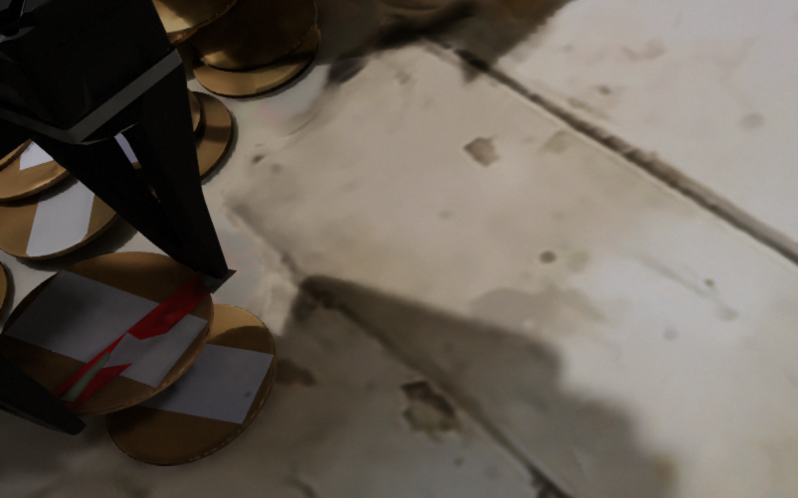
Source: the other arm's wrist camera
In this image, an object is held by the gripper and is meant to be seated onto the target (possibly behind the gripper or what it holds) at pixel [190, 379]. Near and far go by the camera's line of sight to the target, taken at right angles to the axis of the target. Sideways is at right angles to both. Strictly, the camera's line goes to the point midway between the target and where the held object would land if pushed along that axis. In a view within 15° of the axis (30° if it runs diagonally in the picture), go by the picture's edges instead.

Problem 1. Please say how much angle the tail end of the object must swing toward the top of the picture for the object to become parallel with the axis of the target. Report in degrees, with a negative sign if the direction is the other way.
-13

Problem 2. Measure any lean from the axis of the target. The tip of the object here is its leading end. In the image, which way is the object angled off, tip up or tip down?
Tip down

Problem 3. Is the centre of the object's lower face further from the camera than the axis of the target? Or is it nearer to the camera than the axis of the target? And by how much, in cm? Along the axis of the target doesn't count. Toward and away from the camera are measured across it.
Further, 0.98 cm

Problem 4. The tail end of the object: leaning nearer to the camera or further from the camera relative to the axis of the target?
Nearer

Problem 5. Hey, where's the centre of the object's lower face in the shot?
(111, 329)

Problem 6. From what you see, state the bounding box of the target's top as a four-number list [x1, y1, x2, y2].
[104, 303, 274, 465]

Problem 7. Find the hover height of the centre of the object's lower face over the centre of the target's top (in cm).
3.20 cm

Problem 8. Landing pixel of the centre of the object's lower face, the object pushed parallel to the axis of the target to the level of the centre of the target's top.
(169, 366)

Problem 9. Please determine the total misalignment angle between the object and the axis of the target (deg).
15 deg

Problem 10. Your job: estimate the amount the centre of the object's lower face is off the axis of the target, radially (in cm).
0.98 cm
